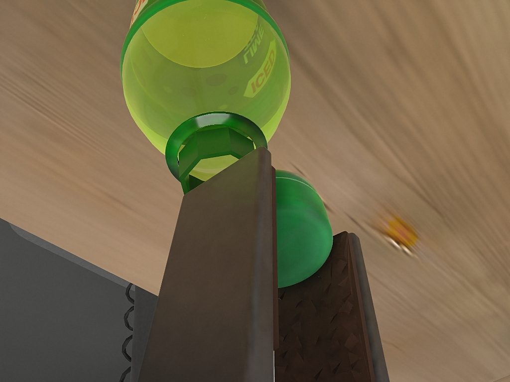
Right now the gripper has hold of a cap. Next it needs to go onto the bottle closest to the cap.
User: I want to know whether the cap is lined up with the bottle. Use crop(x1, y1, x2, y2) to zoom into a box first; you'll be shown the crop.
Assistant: crop(90, 30, 390, 330)
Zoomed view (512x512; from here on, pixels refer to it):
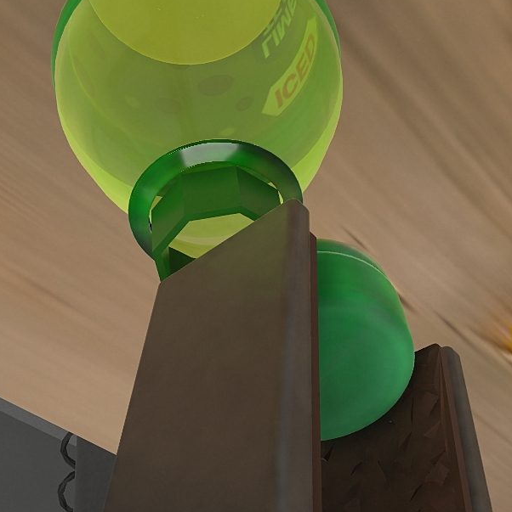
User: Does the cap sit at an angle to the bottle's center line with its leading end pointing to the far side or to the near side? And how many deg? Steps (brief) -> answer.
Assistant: Leading end at [304, 313]
10 mm back along its center line: [314, 354]
If it were straight, that would be at [314, 360]
The difference has a component of 5.3 px to the near side
At about 4.27 px/mm, that's 5.3 / 4.27 = 1.2 mm
Its back end leans asin(1.2 / 10) = 7° that way, so its leading end points to the far side
=> far side, 7°
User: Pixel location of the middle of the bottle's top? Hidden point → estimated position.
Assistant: [223, 262]
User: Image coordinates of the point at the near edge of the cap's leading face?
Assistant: [294, 239]
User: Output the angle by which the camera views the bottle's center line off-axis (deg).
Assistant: 42°
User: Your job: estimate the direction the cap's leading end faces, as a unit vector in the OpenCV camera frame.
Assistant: [-0.12, -0.58, 0.80]
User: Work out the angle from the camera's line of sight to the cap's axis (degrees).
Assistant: 40°
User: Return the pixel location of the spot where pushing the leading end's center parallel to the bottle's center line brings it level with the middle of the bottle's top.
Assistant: [291, 254]
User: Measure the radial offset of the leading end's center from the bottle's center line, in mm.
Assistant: 11.9 mm
